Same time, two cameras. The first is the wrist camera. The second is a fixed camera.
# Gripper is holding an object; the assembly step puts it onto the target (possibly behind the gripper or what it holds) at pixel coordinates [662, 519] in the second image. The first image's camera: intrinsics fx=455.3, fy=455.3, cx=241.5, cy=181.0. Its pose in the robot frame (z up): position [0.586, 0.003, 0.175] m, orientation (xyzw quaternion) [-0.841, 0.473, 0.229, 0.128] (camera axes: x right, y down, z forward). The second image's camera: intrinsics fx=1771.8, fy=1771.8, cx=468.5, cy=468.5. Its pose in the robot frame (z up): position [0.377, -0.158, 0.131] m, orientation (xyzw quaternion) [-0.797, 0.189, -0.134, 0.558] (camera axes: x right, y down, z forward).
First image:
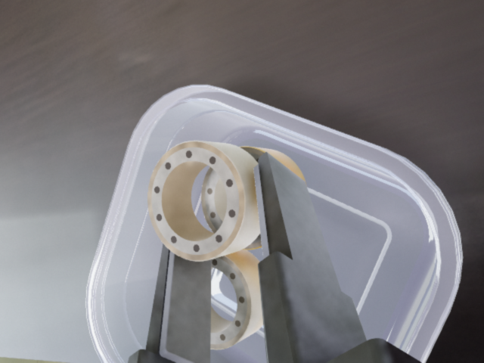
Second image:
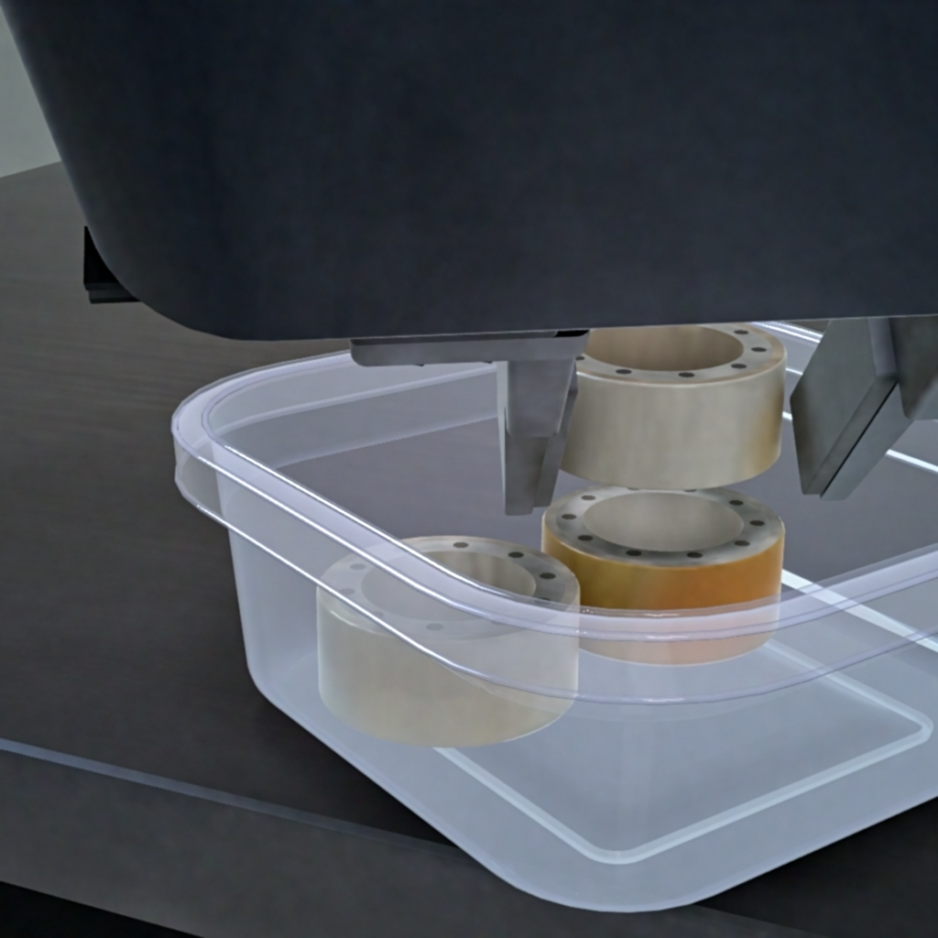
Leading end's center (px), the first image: (221,198)
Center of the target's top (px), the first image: (242,198)
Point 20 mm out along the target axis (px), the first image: (214,199)
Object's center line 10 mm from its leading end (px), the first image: (205,199)
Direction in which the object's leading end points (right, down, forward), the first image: [0.50, -0.02, 0.87]
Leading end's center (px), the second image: (656,446)
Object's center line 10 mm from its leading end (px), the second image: (659,390)
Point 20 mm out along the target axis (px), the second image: (667,407)
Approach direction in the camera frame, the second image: [0.00, 0.94, 0.34]
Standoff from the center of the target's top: 12.8 mm
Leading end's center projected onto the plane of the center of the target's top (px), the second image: (653,517)
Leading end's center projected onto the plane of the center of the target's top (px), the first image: (238,197)
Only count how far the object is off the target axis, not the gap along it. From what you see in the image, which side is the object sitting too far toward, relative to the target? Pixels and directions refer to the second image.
The left
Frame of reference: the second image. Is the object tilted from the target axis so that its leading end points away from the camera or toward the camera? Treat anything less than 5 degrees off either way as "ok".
ok
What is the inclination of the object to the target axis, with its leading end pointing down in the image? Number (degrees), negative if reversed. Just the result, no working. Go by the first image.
-1
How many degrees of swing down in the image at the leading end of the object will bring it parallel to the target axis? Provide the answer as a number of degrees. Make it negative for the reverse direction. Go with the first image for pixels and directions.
1
